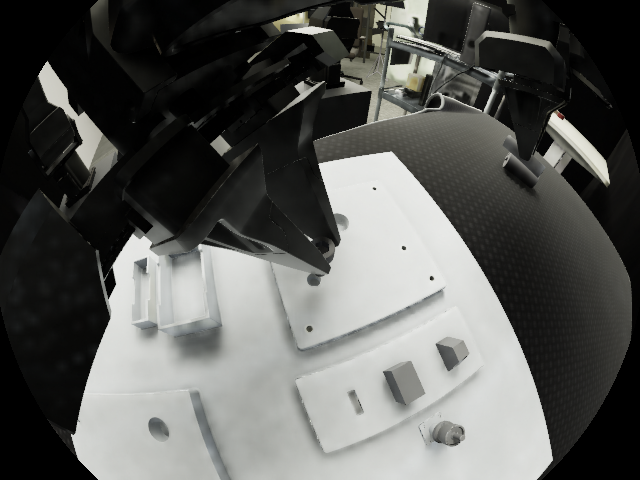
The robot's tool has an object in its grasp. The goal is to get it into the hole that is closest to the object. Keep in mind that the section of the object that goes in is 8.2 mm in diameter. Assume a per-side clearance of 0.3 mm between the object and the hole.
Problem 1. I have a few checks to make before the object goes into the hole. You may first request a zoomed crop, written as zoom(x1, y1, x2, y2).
zoom(270, 210, 370, 310)
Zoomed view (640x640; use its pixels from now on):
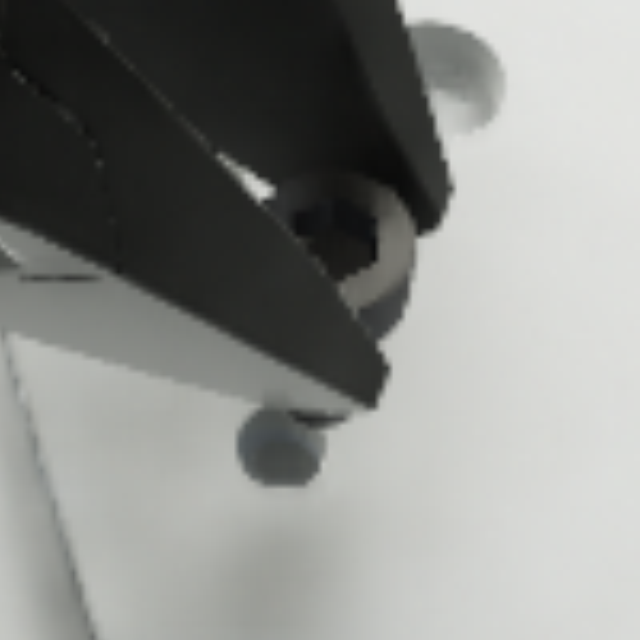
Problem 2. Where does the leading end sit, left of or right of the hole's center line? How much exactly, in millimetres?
3.8 mm right
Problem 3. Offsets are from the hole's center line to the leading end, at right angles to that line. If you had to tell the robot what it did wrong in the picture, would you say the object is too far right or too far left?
I'd say it's too far right.
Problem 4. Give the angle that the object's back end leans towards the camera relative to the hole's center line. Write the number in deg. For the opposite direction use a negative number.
1
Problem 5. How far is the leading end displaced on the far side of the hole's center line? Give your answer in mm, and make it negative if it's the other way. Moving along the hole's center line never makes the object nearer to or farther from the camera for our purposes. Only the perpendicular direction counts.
1.4
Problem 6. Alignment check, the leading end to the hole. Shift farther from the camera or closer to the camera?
closer
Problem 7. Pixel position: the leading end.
(322, 388)
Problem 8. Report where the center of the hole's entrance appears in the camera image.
(281, 445)
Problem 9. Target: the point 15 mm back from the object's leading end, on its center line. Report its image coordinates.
(328, 315)
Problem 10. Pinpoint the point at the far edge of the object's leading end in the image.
(323, 348)
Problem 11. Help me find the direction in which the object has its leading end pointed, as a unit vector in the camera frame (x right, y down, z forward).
[-0.03, 0.53, 0.85]
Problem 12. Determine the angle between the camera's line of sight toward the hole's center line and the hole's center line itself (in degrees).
23
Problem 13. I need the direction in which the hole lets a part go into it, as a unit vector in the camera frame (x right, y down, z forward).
[-0.02, 0.54, 0.84]
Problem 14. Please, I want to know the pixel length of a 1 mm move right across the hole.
10.0
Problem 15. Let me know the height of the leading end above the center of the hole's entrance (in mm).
11.0
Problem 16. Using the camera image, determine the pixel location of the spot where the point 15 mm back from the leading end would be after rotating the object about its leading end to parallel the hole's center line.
(327, 312)
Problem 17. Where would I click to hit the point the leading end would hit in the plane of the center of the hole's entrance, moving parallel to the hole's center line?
(319, 434)
